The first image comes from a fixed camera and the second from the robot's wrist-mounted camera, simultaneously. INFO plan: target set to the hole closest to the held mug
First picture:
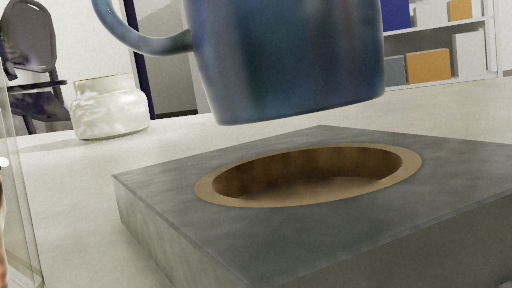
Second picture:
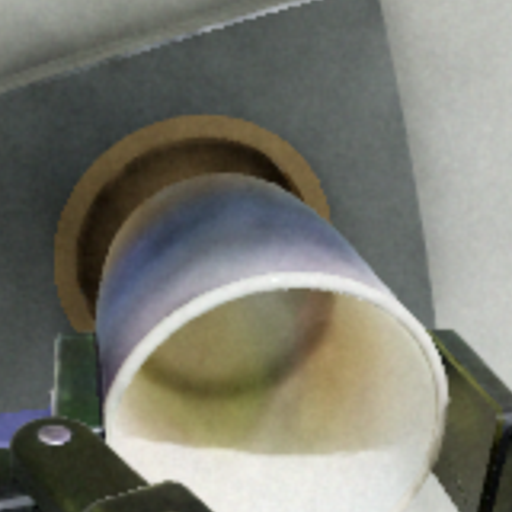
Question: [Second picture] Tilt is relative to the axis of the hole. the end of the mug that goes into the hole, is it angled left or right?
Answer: right

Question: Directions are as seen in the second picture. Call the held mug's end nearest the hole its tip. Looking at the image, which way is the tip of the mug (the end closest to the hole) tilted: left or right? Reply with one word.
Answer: right

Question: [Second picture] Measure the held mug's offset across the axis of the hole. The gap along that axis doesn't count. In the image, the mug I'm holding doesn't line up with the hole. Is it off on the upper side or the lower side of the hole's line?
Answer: upper

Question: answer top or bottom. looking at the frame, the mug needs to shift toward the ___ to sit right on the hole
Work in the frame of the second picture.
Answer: bottom

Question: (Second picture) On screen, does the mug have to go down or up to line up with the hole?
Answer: Down
